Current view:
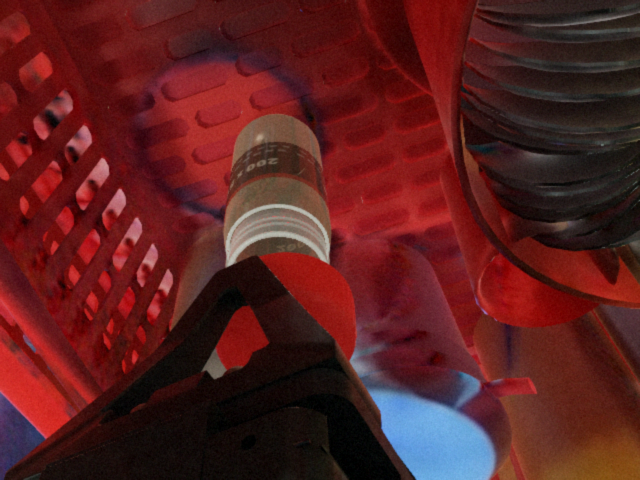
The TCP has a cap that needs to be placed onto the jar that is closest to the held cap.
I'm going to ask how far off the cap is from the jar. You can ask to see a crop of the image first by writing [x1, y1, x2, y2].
[190, 190, 380, 380]
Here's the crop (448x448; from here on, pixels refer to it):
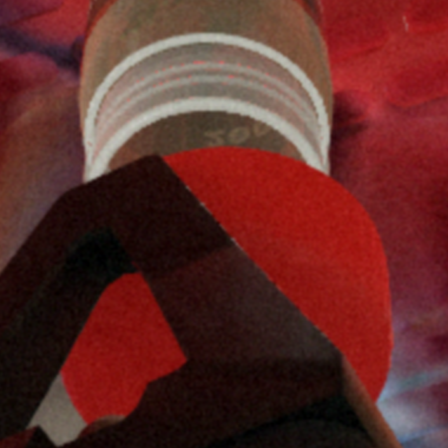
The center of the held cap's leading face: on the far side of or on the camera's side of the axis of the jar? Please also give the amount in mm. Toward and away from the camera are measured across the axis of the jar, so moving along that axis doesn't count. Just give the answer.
Camera's side, 0.2 mm
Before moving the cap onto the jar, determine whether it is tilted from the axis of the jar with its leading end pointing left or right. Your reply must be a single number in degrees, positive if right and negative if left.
1
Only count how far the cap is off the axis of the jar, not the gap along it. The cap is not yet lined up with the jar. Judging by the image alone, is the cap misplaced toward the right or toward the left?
Toward the right
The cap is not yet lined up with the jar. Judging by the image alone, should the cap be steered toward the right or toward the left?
Toward the left
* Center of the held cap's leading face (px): (226, 279)
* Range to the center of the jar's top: 20.8 cm
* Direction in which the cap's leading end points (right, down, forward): [-0.04, -0.55, 0.84]
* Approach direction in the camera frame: [-0.06, -0.55, 0.84]
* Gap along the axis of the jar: 17.4 mm
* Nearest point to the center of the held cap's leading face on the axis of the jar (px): (208, 280)
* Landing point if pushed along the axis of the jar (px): (224, 201)
